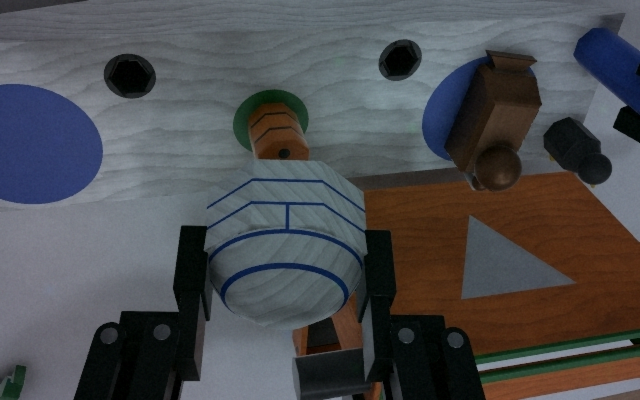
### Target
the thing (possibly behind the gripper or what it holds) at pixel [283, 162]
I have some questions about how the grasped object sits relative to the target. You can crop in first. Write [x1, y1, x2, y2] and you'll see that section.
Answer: [110, 100, 410, 400]
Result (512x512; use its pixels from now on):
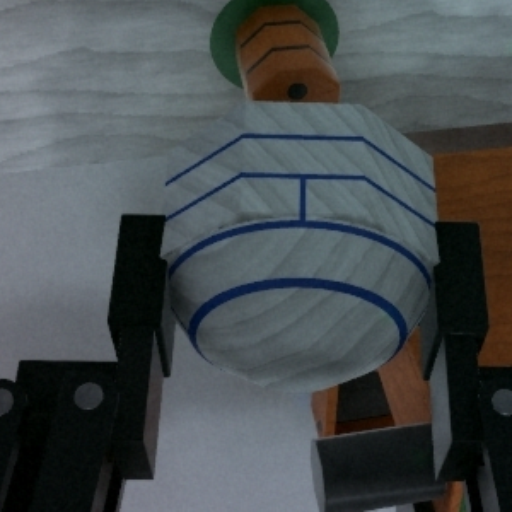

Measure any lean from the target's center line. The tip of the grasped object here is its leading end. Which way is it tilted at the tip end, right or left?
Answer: right

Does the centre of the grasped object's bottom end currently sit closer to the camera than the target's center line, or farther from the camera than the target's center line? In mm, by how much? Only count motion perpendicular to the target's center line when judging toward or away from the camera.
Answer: closer, 2.8 mm

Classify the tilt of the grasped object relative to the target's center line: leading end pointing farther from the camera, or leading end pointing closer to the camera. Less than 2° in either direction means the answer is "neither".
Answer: closer

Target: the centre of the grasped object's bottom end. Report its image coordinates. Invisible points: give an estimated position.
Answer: [300, 185]

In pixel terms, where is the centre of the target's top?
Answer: [296, 106]

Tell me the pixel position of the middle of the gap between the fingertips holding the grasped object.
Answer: [299, 250]

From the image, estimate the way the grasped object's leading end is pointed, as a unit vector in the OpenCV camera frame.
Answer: [-0.02, -0.79, 0.61]

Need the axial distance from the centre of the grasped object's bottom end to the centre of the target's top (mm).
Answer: 22.5 mm

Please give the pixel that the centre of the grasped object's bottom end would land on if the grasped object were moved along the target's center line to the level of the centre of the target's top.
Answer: [275, 98]

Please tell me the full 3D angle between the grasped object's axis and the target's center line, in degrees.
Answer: 17°
